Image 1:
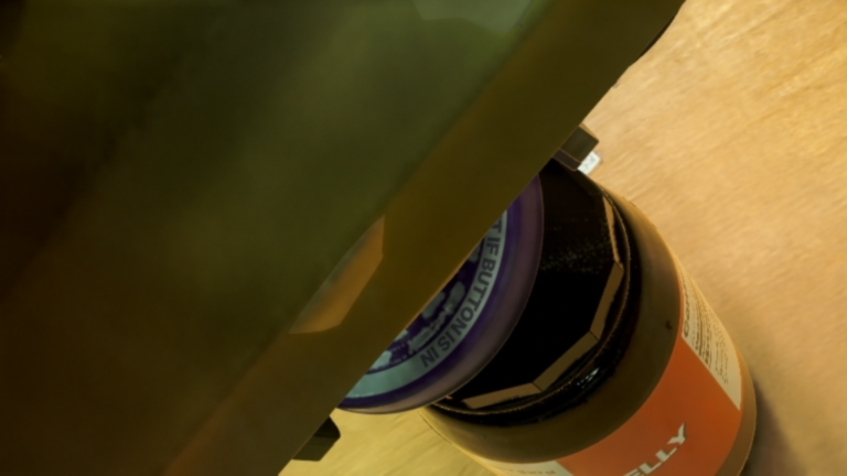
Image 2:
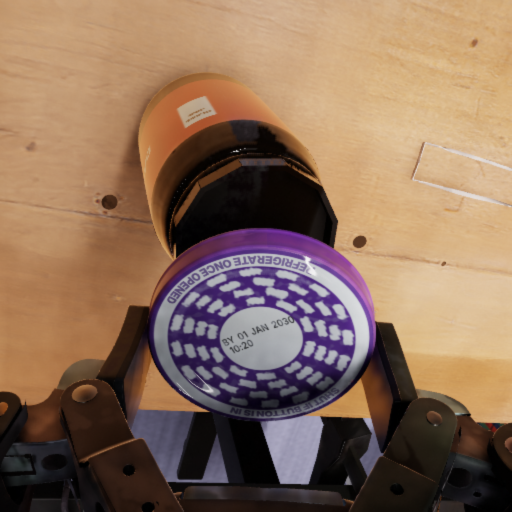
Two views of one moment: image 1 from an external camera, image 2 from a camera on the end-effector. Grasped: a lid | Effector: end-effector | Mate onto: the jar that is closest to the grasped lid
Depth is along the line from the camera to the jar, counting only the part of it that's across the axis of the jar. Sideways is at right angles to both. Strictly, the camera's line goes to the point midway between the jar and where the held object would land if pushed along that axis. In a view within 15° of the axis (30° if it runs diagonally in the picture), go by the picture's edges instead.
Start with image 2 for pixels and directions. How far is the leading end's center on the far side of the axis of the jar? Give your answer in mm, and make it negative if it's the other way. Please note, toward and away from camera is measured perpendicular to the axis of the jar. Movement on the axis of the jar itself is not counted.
+1.5
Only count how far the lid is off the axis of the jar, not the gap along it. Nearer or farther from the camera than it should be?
farther
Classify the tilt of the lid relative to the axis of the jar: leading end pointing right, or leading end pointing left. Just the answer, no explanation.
right
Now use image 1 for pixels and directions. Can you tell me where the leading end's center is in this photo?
(384, 235)
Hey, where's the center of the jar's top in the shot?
(479, 263)
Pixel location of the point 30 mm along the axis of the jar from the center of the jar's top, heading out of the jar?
(424, 209)
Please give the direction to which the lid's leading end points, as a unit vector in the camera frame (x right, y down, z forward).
[0.52, 0.16, 0.84]
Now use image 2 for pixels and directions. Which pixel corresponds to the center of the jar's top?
(258, 243)
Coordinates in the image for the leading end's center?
(261, 324)
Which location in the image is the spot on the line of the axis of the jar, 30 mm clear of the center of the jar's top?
(280, 287)
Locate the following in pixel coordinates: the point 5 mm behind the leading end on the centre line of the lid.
(261, 335)
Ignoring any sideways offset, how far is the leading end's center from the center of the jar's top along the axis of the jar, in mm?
40.8 mm
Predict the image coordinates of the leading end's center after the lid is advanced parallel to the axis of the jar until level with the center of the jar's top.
(234, 258)
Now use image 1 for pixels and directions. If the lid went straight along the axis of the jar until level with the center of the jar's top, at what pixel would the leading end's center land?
(465, 306)
